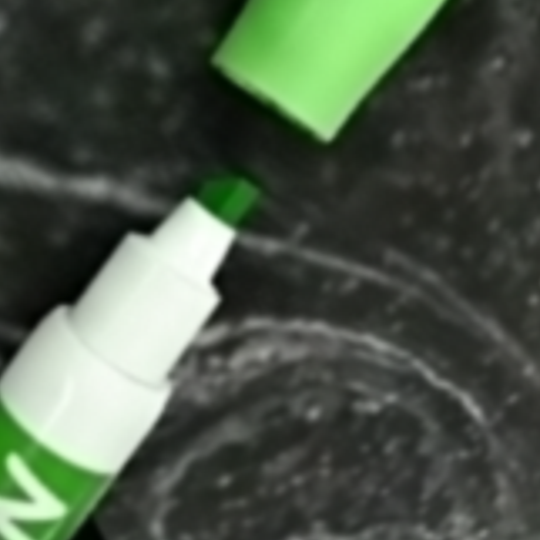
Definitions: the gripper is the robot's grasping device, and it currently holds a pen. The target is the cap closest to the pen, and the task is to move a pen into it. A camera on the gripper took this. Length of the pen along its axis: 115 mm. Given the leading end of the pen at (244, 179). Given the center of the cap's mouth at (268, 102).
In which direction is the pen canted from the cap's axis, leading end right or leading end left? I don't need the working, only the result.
Right
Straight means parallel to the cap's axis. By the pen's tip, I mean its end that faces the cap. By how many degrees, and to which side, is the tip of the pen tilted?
2° to the right
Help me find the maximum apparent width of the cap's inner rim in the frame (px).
118 px
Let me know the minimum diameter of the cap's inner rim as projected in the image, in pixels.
6 px
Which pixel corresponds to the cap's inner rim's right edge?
(317, 136)
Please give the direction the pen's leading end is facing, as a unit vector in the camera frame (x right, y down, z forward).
[0.59, -0.80, 0.06]
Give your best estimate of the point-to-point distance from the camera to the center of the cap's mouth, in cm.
9.8 cm
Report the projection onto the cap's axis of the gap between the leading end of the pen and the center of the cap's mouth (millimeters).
8 mm
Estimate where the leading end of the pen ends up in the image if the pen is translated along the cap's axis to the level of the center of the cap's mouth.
(289, 115)
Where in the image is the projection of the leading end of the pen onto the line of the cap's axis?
(225, 165)
